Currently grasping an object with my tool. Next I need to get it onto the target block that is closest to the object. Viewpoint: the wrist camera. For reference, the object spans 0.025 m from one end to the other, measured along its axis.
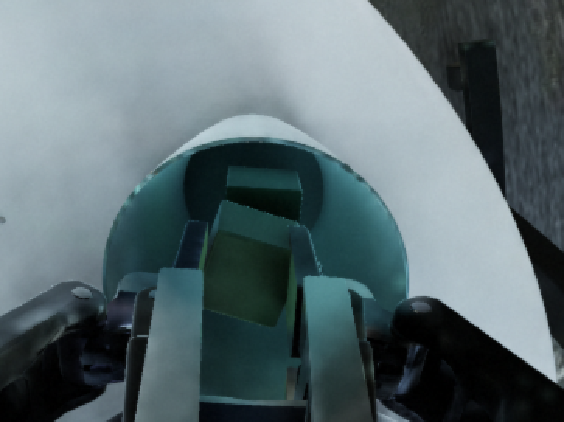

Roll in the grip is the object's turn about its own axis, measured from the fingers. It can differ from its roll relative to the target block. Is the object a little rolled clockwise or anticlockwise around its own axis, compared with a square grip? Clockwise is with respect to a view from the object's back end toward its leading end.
clockwise
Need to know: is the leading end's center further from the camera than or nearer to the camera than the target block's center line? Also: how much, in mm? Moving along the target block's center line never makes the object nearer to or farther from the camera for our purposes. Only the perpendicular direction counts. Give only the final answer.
2 mm further
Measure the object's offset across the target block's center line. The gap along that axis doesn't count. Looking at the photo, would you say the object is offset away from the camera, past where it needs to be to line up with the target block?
Yes
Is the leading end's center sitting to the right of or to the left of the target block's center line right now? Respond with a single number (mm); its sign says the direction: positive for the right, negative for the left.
-5
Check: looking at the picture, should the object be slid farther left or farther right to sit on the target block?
Farther right
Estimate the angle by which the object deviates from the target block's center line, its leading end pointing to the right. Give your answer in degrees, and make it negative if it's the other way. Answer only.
0
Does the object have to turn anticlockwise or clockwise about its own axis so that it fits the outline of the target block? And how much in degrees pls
14 degrees anticlockwise
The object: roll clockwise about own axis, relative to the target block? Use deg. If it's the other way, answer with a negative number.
+14
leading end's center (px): (247, 245)
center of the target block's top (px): (261, 224)
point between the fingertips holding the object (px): (245, 258)
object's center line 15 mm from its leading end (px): (247, 266)
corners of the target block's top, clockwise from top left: (226, 185), (303, 191), (295, 261), (220, 256)
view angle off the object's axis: 24 degrees
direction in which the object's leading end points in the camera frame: [0.09, -0.18, 0.98]
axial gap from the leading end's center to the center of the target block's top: 11 mm
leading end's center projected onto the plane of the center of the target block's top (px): (247, 232)
